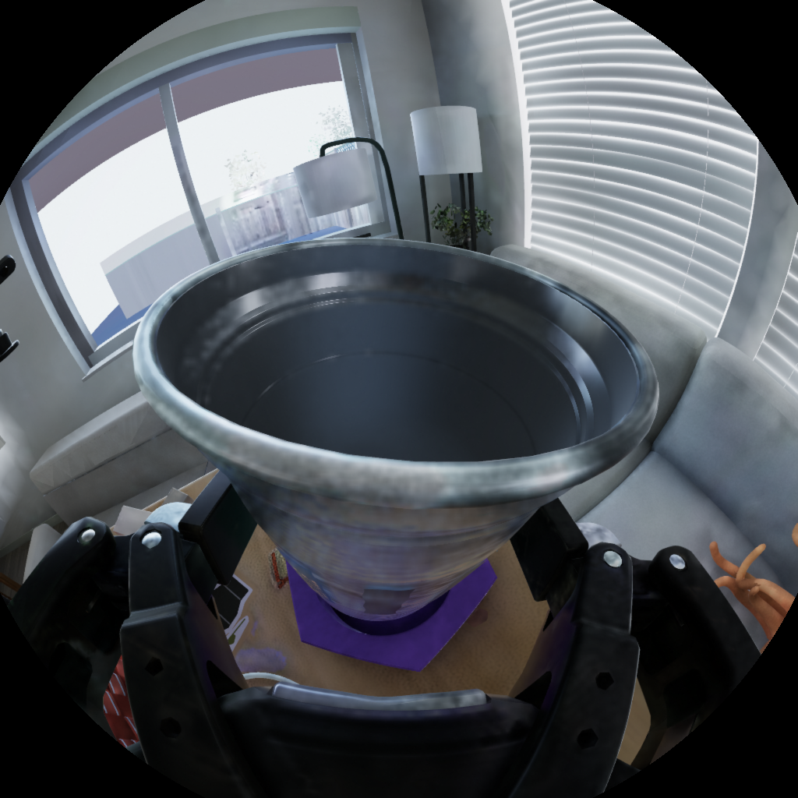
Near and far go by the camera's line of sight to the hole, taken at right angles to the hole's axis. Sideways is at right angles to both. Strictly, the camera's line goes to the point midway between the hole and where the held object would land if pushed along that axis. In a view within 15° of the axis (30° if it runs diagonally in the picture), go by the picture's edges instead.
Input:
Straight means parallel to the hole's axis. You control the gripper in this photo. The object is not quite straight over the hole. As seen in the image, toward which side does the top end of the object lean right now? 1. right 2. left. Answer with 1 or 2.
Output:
1
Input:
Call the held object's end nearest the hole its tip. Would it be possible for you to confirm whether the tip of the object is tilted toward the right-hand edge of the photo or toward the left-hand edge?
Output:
It is tilted toward the left-hand edge.
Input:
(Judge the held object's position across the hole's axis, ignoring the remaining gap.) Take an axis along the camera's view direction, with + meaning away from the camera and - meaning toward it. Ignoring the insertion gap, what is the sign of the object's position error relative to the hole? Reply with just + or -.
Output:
+
